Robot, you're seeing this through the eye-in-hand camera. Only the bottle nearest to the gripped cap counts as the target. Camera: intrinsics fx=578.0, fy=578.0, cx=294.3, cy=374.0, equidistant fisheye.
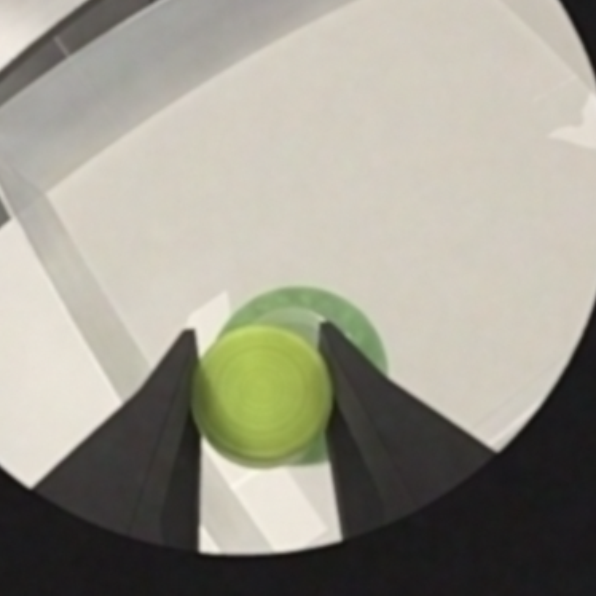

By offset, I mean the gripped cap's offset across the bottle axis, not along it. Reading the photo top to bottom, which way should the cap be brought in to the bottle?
Toward the top
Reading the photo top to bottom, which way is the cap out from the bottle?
Toward the bottom
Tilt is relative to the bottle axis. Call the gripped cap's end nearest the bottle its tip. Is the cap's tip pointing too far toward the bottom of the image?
Yes
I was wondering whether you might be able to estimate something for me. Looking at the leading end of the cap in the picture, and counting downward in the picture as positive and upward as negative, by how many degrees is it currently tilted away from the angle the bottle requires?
+10°
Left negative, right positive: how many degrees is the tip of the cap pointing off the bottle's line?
-6°
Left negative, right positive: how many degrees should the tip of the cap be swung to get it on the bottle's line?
6°
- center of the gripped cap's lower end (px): (262, 403)
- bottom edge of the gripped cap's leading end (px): (261, 470)
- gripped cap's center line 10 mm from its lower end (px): (261, 391)
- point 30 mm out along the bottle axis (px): (275, 334)
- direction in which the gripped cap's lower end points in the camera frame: [-0.04, 0.29, 0.96]
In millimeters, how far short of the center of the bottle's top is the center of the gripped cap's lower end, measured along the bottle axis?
Hard to tell when looking along the axis: roughly 7 to 23 mm. A look from the side would settle it.
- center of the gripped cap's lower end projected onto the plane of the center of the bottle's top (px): (271, 407)
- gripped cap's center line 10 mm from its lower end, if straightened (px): (256, 400)
